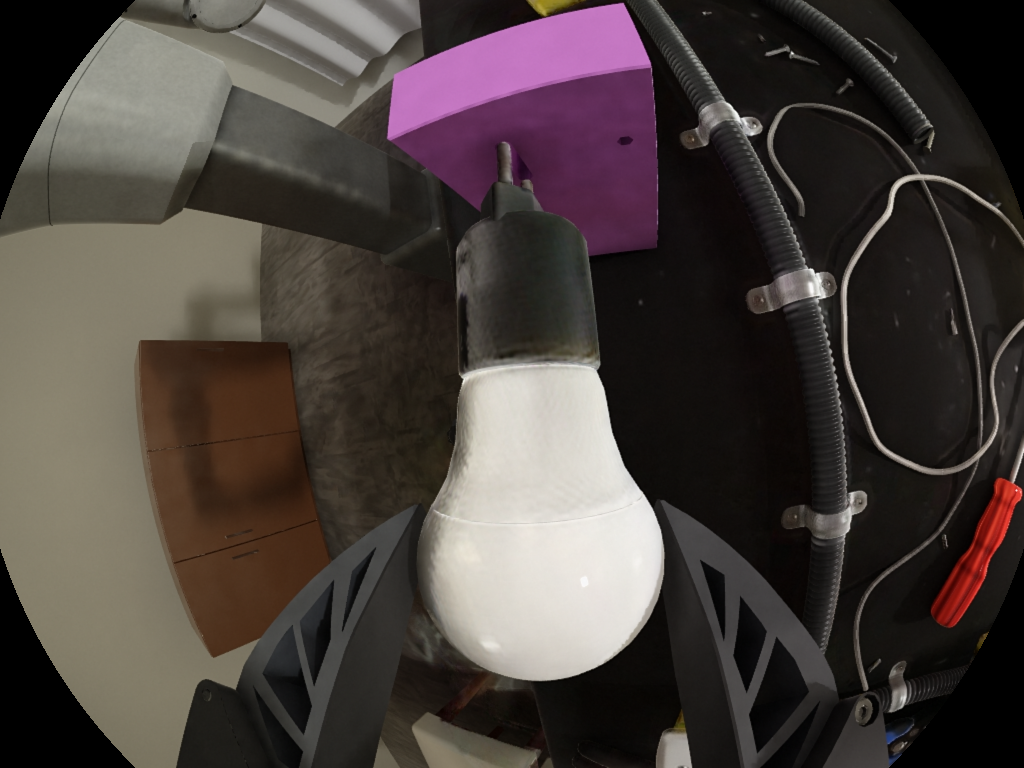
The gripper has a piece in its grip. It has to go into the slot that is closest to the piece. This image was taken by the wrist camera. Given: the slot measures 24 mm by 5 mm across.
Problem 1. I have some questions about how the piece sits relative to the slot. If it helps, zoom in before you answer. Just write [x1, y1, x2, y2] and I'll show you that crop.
[360, 20, 820, 480]
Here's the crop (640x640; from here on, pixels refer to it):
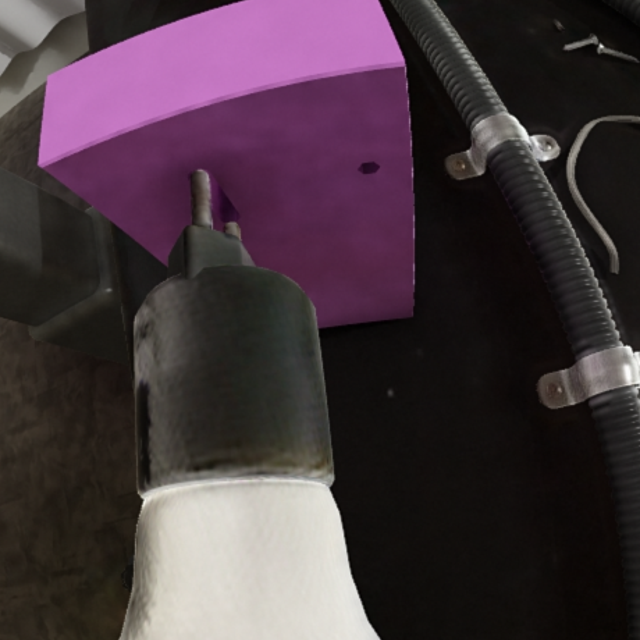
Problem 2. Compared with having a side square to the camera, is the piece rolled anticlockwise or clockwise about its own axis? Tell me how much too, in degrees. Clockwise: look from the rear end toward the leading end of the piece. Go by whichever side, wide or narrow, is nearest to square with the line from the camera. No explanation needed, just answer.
anticlockwise, 17.7°
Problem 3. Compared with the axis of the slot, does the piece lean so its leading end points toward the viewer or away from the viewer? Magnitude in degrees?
away, 7.9°
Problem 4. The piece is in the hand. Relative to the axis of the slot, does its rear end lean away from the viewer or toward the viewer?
toward
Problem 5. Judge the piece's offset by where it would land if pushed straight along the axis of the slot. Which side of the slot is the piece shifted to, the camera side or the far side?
The camera side, 2.8 mm.
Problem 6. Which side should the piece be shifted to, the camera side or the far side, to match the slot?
The far side, 2.8 mm.
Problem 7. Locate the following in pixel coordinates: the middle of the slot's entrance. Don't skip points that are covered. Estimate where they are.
(215, 198)
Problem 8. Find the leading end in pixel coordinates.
(215, 201)
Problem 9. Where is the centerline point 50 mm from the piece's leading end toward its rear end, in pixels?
(233, 422)
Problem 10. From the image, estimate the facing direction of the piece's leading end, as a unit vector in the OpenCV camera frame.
[-0.06, -0.99, 0.13]
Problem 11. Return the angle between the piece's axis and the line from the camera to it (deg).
48.9°
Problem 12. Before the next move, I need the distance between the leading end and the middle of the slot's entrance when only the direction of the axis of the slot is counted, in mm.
2.7 mm
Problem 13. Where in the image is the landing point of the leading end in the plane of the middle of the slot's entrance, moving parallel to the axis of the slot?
(215, 191)
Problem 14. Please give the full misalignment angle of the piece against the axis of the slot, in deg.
7.9°
